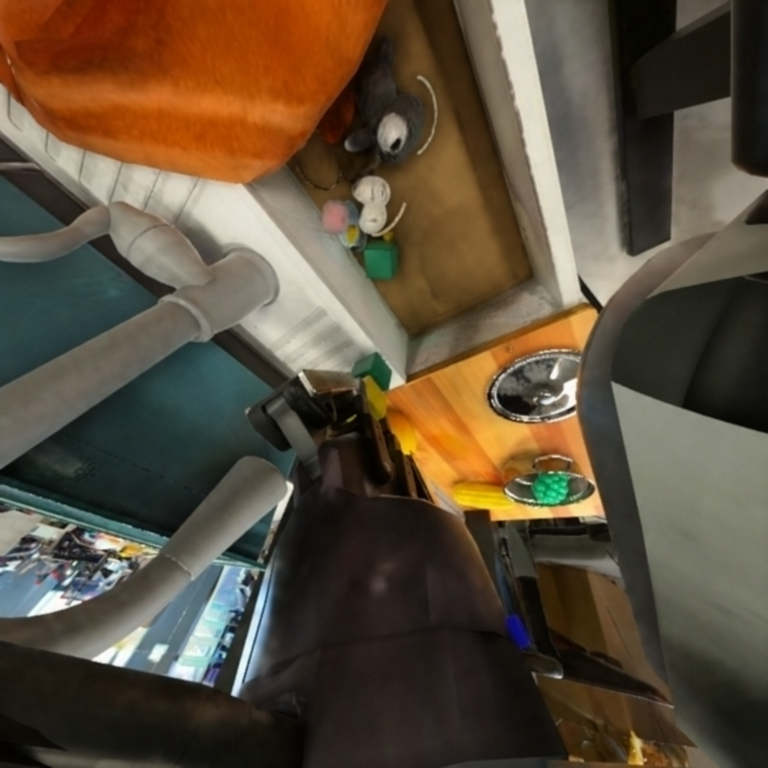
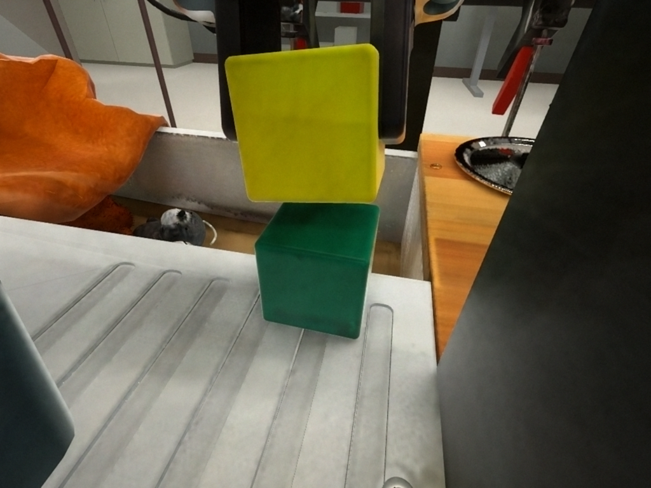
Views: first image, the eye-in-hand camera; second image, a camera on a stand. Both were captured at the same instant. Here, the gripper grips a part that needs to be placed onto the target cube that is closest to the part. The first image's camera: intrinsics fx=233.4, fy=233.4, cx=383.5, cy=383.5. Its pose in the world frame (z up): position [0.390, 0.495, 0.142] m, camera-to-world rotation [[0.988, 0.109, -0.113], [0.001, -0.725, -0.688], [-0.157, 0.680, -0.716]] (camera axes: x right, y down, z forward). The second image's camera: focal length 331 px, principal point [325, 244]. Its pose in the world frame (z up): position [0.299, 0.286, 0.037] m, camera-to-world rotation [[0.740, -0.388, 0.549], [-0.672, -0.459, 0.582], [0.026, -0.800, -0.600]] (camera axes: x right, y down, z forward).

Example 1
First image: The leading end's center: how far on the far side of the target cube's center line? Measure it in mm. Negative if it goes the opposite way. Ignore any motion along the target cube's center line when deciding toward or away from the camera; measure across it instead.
0
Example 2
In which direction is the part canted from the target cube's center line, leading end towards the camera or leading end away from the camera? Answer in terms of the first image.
away
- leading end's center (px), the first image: [365, 393]
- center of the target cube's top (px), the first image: [368, 385]
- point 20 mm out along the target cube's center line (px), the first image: [363, 401]
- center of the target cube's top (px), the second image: [323, 221]
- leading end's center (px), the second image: [323, 185]
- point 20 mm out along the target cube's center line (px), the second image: [324, 151]
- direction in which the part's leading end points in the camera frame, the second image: [0.06, 0.90, 0.42]
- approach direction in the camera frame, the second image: [-0.03, 0.80, 0.60]
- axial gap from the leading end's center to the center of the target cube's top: 11 mm
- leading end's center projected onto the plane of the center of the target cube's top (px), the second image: [322, 221]
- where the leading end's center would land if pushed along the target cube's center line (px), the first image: [368, 385]
